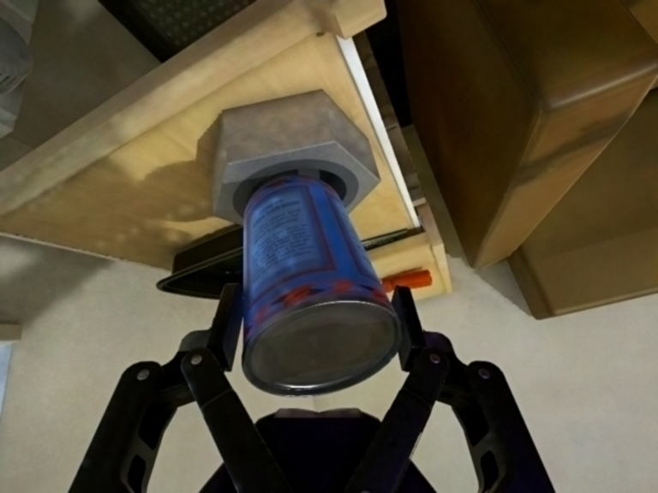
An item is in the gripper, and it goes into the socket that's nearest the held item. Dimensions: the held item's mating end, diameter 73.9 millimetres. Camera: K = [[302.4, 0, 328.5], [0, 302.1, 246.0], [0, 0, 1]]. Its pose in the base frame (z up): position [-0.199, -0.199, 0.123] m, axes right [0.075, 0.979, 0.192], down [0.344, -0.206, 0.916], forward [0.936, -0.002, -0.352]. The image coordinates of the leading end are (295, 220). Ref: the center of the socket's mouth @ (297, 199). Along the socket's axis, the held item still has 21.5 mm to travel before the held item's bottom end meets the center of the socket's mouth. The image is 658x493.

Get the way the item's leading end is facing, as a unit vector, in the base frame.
[0.48, -0.08, -0.87]

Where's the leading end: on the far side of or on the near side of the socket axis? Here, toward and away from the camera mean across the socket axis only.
near side

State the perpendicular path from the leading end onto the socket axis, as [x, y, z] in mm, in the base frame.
[7.7, 3.9, 0.0]

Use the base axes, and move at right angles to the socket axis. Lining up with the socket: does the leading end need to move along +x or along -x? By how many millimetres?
+x, 7.7 mm

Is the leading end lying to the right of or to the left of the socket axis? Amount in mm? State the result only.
left, 4.6 mm

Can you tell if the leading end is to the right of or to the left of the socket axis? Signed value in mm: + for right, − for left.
-4.6

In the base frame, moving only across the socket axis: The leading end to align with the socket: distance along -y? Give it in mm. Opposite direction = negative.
-3.9

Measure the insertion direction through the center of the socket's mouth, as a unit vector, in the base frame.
[0.00, 0.00, -1.00]

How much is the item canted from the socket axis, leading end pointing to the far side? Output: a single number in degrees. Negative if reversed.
29

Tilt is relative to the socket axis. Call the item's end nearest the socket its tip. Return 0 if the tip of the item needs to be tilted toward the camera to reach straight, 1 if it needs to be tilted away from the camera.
0
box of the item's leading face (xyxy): [243, 174, 343, 258]
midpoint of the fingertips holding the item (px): (317, 280)
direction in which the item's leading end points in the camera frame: [-0.21, -0.62, 0.76]
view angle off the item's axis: 34°
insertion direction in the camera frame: [-0.19, -0.92, 0.35]
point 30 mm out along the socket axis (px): (303, 233)
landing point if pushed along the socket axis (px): (291, 195)
